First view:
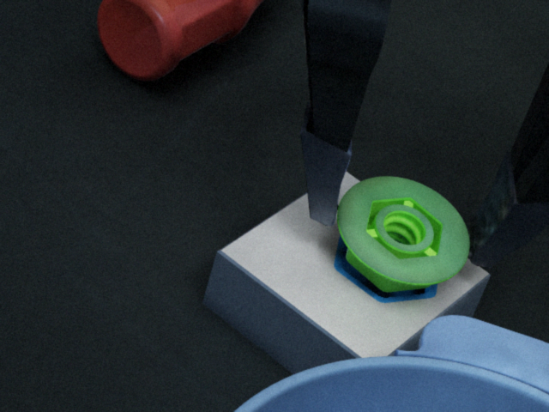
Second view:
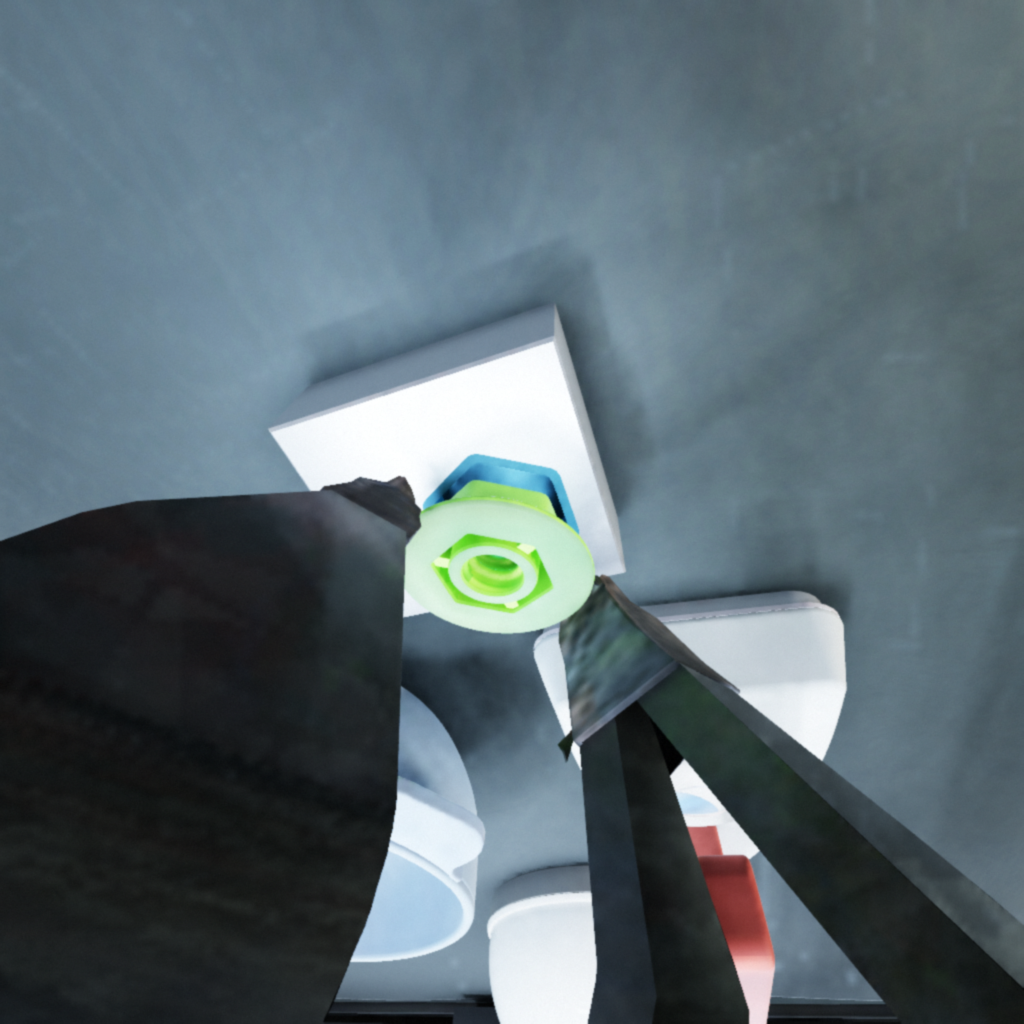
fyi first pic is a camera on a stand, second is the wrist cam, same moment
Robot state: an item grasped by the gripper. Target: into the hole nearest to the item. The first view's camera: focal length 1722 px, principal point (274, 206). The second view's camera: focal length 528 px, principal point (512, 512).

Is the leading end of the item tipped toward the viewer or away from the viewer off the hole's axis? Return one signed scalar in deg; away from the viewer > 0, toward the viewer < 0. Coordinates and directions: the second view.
-7

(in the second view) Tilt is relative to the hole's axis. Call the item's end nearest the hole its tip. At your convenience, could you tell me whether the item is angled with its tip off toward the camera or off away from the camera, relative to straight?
Toward
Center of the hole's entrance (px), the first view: (387, 262)
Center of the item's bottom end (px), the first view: (391, 255)
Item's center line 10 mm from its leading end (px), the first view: (402, 232)
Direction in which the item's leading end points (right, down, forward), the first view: [-0.26, 0.64, 0.72]
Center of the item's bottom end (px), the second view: (499, 530)
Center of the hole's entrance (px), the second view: (501, 520)
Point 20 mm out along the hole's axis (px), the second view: (491, 591)
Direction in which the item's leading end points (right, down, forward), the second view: [0.10, -0.68, 0.73]
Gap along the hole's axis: 3 mm
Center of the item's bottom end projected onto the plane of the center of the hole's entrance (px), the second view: (501, 521)
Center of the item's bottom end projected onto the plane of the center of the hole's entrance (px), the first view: (388, 263)
